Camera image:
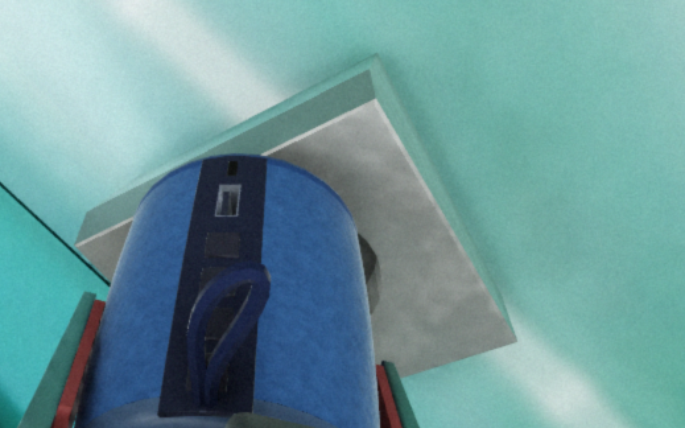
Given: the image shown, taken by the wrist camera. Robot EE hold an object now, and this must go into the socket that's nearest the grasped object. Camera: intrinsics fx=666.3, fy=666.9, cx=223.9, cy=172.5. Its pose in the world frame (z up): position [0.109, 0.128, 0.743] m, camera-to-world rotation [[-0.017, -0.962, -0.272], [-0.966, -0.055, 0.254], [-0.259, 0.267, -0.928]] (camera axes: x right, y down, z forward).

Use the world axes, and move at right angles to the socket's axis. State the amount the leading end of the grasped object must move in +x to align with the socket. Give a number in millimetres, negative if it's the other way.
-27.1

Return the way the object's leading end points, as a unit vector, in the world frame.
[0.39, 0.15, -0.91]

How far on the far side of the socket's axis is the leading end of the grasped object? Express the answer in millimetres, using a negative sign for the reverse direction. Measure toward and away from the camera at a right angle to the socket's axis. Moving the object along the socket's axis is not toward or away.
-28.4

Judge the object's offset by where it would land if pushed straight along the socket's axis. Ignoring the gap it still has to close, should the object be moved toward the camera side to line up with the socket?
No

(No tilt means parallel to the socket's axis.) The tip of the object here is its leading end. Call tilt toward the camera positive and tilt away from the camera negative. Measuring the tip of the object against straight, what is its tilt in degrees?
+3°

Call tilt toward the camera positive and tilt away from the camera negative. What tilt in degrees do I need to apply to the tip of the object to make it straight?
-3°

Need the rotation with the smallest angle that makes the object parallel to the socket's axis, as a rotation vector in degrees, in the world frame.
[1, 3, 1]
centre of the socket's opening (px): (276, 285)
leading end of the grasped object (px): (244, 239)
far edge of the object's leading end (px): (242, 311)
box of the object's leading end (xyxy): [134, 152, 356, 311]
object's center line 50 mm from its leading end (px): (233, 368)
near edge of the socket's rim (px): (281, 202)
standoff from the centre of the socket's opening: 8.0 mm
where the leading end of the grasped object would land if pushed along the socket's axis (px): (245, 224)
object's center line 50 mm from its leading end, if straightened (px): (234, 361)
